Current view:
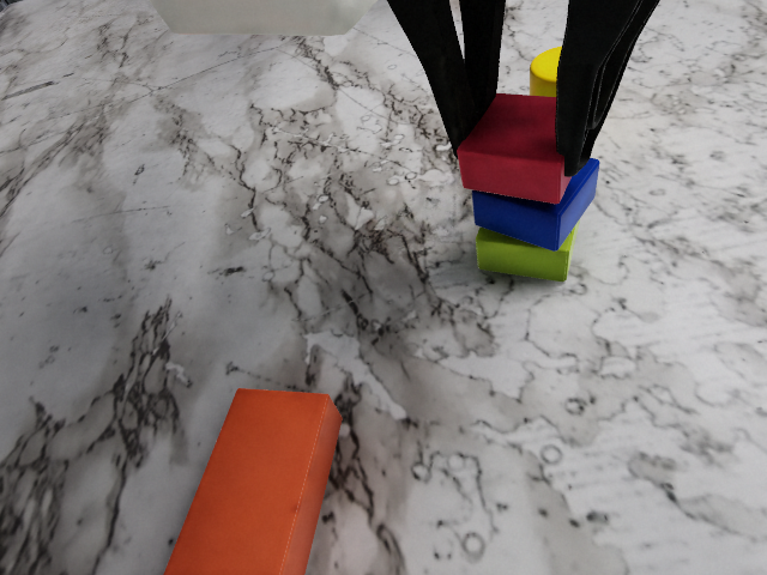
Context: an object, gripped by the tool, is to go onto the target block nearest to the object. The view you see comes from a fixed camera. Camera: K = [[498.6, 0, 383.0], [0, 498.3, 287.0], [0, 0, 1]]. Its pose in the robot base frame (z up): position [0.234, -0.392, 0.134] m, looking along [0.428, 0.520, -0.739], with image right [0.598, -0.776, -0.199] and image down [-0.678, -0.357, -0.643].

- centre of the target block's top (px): [535, 174]
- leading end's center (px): [524, 165]
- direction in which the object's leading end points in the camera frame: [0.25, 0.60, 0.76]
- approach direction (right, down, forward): [0.20, 0.64, 0.74]
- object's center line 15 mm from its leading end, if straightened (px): [525, 123]
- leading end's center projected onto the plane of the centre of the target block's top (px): [524, 172]
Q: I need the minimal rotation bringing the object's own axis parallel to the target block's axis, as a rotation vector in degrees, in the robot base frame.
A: [1, 4, 0]
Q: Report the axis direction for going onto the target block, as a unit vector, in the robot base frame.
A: [0.00, 0.00, -1.00]
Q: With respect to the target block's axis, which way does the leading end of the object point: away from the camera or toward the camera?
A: away
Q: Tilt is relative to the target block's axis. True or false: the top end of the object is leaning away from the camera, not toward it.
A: False
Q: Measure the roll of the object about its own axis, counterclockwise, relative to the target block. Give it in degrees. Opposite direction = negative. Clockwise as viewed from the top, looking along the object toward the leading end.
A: 7.8
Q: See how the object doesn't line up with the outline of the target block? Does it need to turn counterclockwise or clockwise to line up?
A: clockwise
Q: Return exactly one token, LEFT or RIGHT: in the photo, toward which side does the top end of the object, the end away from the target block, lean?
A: LEFT
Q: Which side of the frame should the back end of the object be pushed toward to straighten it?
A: Right
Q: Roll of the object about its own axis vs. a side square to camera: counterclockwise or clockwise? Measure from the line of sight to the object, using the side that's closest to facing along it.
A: clockwise
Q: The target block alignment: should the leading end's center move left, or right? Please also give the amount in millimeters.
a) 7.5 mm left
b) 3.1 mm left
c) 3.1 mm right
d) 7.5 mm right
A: c
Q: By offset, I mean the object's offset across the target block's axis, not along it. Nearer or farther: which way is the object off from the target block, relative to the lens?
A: Farther
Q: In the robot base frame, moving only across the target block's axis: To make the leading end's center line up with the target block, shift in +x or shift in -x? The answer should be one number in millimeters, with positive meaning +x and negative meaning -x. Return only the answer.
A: 0.4
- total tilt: 4.0°
